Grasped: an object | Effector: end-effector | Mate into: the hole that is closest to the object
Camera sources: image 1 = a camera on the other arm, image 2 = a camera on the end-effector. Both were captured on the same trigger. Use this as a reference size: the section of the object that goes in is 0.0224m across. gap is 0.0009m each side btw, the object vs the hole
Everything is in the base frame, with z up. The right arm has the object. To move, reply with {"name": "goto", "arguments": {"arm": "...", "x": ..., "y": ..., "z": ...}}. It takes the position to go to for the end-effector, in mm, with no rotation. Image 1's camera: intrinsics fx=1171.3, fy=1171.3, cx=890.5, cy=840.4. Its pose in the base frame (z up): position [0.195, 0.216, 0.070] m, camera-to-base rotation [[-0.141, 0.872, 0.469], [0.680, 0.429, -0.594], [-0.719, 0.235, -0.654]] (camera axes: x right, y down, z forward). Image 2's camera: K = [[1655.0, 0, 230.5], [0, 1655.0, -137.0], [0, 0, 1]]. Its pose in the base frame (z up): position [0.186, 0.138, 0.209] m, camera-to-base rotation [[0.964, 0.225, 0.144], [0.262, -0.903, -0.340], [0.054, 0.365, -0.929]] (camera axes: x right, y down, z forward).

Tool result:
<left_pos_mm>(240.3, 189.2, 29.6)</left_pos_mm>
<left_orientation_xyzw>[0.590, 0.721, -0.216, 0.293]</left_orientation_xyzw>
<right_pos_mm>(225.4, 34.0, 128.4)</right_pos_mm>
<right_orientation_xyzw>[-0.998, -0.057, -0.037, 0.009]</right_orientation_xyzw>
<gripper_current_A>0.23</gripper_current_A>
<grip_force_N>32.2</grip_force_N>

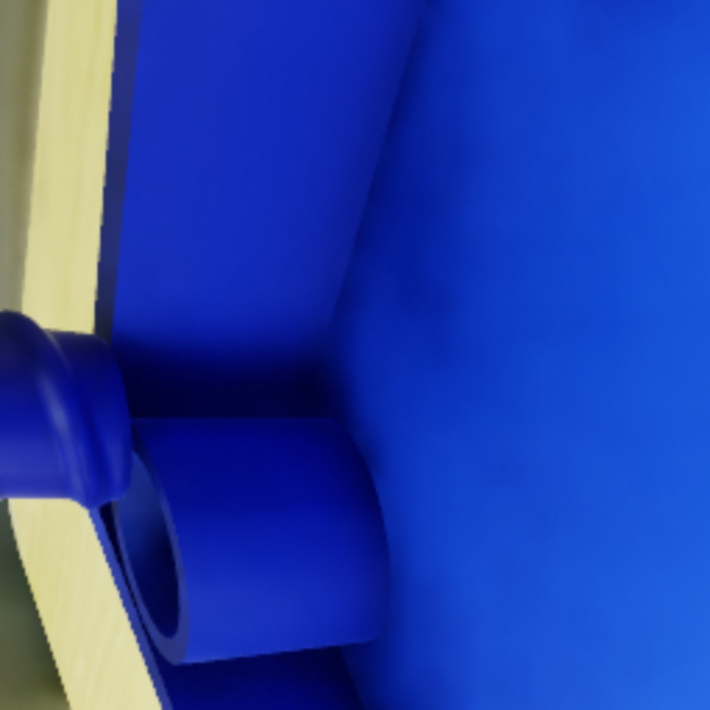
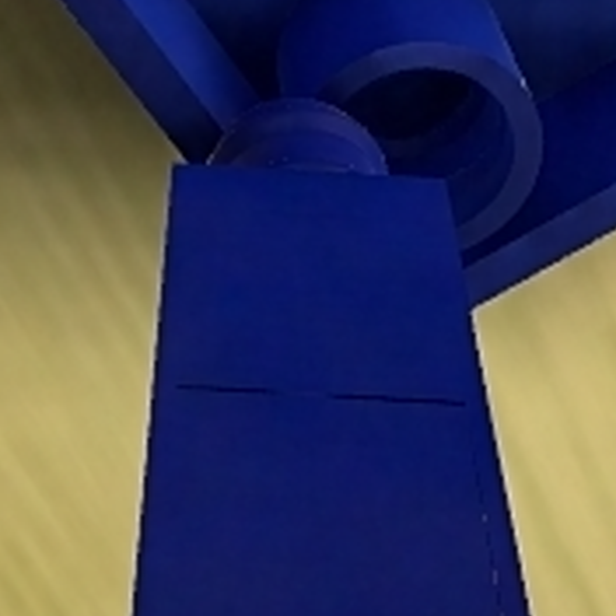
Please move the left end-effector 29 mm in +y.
{"name": "goto", "arguments": {"arm": "left", "x": 240.3, "y": 218.2, "z": 29.6}}
